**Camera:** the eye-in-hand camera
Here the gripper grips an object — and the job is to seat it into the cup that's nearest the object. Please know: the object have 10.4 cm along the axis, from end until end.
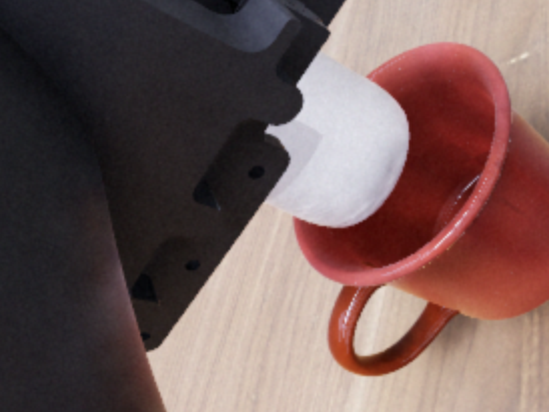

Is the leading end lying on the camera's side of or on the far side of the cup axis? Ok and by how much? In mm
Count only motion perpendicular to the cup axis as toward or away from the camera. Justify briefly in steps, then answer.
Leading end at [369, 166], cup at [385, 151]
Gap along the axis ≈ 3.8 mm
Pushed straight in, it lands at [377, 171]
Its miss has a component of 4.8 px towards the camera
Scale that way ≈ 1.81 px/mm
Offset = 4.8 / 1.81 = 2.7 mm
So: 2.7 mm to the camera's side
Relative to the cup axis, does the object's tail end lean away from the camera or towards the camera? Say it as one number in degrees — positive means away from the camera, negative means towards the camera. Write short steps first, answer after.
Leading end at [369, 166]
30 mm back along its center line: [293, 127]
If it were straight, that would be at [302, 120]
The difference has a component of 4.5 px away from the camera
At about 1.55 px/mm, that's 4.5 / 1.55 = 2.9 mm
Its tail end leans asin(2.9 / 30) = 6° that way, so its leading end points towards the camera
So: 6
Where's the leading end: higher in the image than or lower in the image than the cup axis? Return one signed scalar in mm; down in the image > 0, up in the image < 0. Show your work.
Leading end at [369, 166], cup at [385, 151]
Gap along the axis ≈ 3.8 mm
Pushed straight in, it lands at [377, 171]
Its miss has a component of 21.2 px down in the image
Scale that way ≈ 2.95 px/mm
Offset = 21.2 / 2.95 = 7.2 mm
So: 7.2
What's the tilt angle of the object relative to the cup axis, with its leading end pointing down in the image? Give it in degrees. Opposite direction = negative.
-7
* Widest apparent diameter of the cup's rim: 253 px
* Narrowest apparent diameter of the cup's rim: 157 px
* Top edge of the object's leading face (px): [399, 112]
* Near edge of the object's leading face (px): [398, 188]
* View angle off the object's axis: 59 degrees
